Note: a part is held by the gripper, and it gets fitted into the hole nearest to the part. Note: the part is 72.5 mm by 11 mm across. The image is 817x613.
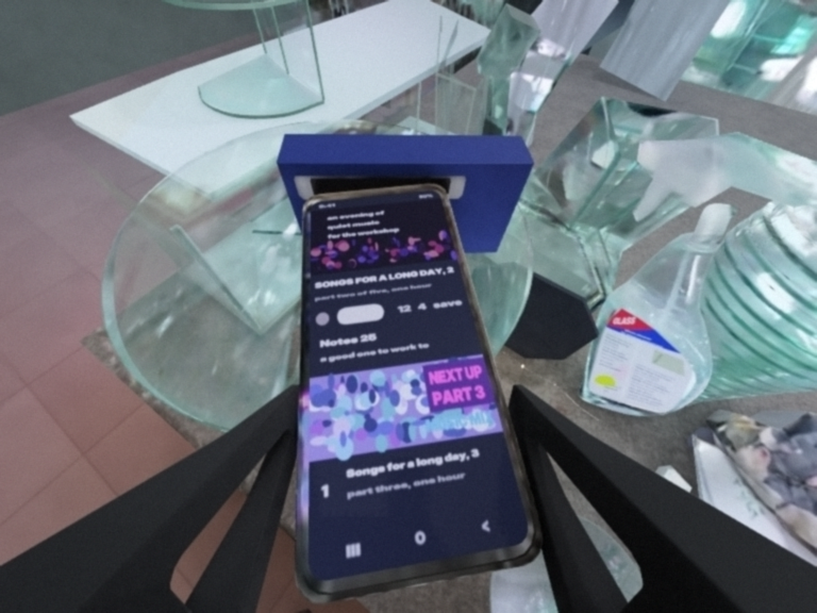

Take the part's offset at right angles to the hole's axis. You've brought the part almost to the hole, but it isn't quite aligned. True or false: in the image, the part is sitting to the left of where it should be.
True

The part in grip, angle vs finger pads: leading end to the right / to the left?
left

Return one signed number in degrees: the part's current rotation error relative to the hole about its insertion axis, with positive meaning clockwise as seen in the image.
-2

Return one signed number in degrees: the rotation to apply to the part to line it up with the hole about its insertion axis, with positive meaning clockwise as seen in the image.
2

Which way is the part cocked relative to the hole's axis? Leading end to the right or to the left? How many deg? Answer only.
5 deg left

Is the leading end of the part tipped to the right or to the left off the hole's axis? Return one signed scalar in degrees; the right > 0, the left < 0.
-5

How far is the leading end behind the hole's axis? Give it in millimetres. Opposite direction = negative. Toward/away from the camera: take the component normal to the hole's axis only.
0.6

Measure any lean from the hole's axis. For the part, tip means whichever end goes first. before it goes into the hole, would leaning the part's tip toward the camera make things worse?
yes

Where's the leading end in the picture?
(375, 196)

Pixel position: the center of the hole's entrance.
(381, 188)

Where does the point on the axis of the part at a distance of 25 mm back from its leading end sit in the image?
(380, 232)

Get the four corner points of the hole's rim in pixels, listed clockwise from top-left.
(309, 178), (451, 178), (448, 196), (314, 197)

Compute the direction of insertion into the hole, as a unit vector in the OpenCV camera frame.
[-0.06, -0.85, 0.53]

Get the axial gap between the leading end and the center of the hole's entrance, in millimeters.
6.0
